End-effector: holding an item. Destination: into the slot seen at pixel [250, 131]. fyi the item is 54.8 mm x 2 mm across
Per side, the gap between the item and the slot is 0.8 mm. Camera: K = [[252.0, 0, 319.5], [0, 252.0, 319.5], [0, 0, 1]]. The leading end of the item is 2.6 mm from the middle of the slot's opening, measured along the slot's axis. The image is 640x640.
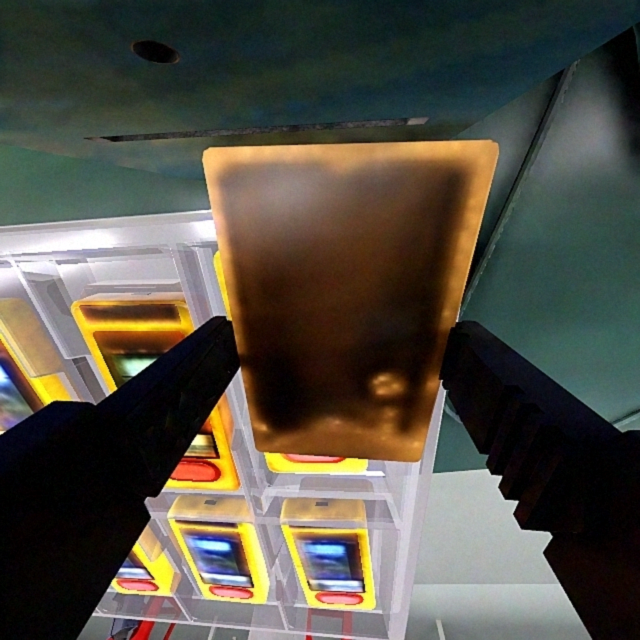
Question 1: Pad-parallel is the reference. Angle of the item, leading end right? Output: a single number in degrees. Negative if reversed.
0
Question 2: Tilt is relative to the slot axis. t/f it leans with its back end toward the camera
false
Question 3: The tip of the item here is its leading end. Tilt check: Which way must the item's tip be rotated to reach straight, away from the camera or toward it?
The tip must be rotated 2° away from the camera.
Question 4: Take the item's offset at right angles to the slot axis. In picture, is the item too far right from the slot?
Yes
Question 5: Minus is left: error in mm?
17.2 mm
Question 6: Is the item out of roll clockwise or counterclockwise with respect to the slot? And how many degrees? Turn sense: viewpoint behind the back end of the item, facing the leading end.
0 deg
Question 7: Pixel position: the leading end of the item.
(344, 144)
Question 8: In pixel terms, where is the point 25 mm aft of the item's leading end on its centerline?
(340, 275)
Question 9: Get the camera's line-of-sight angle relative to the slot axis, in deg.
77
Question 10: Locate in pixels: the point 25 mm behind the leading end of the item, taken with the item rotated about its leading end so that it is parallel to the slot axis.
(343, 276)
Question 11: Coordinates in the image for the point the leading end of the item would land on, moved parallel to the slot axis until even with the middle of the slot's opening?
(344, 127)
